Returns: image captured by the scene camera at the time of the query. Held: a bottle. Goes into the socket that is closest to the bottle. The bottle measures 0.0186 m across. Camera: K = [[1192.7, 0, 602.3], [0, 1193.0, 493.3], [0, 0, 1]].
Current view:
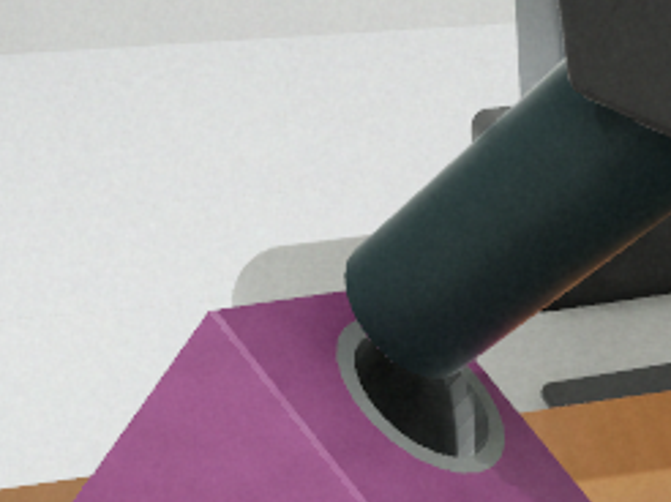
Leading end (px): (406, 312)
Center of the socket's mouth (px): (424, 393)
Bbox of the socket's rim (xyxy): [354, 331, 489, 457]
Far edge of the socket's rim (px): (449, 361)
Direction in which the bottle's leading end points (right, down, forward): [-0.70, 0.41, 0.58]
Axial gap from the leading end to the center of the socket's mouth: 5 mm
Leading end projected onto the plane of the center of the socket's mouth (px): (383, 339)
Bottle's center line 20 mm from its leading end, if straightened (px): (505, 192)
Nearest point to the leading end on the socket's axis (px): (447, 366)

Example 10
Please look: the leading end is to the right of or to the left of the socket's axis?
Left

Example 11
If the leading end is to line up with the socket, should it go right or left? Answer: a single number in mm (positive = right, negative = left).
+8

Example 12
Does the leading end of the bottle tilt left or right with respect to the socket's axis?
Left

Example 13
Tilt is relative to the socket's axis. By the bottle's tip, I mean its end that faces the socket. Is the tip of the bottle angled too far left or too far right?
Too far left

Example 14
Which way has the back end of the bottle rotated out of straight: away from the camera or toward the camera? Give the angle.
Toward the camera, 9°

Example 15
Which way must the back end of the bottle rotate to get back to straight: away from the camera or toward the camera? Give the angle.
Away from the camera, 9°

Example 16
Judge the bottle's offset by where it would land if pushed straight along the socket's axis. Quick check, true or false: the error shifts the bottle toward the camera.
False
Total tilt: 12°
